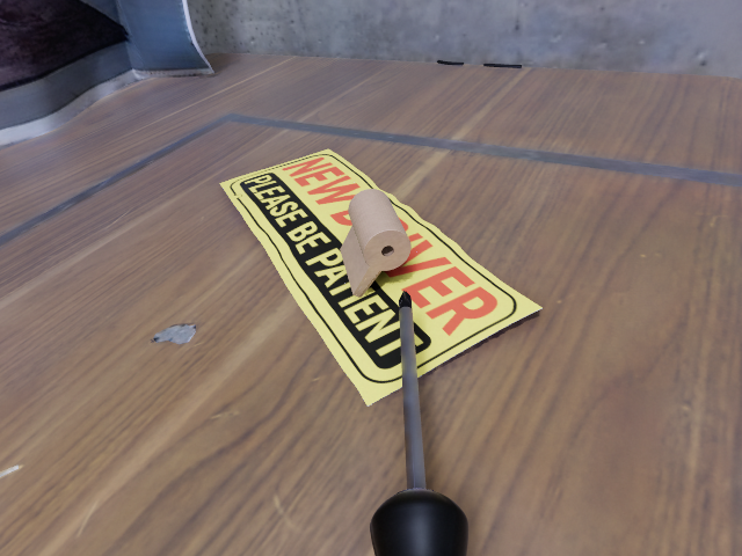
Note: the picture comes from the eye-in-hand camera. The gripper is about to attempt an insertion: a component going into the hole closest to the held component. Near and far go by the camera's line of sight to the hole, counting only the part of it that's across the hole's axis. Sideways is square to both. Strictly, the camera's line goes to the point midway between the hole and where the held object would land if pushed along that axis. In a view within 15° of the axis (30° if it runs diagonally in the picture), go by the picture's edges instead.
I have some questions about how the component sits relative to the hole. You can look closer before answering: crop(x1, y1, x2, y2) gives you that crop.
crop(330, 220, 460, 350)
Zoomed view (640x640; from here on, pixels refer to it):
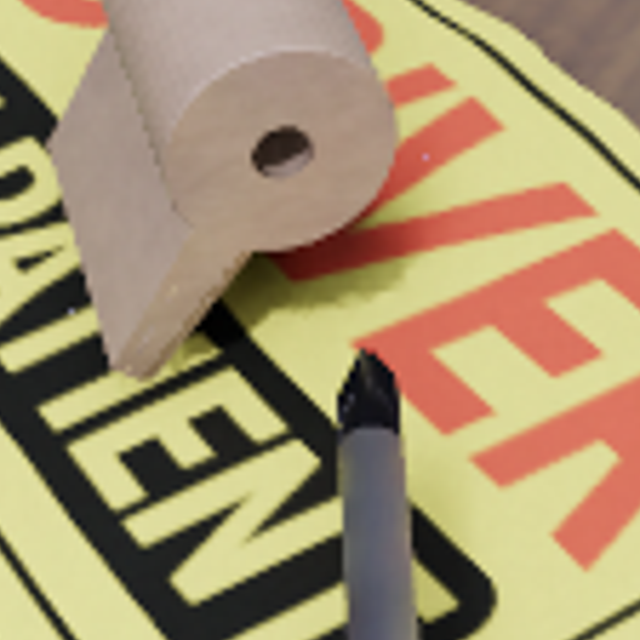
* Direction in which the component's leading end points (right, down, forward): [0.02, -0.61, 0.79]
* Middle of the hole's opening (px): [282, 153]

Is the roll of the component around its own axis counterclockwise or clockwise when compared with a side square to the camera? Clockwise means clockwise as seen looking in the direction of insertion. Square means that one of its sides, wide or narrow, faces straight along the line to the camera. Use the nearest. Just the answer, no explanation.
Clockwise
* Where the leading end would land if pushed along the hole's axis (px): [280, 153]
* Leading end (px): [365, 353]
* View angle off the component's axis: 39 deg
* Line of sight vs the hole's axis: 37 deg
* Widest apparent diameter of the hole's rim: 63 px
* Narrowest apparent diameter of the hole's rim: 50 px

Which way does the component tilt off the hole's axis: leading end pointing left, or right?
Right

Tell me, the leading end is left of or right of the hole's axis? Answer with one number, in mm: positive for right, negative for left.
-0.2

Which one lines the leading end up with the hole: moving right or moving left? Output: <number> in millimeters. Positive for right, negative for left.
+0.2

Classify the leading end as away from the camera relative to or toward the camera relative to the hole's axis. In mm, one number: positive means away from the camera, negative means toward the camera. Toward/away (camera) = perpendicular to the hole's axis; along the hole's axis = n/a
-0.2
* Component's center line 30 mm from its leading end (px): [377, 575]
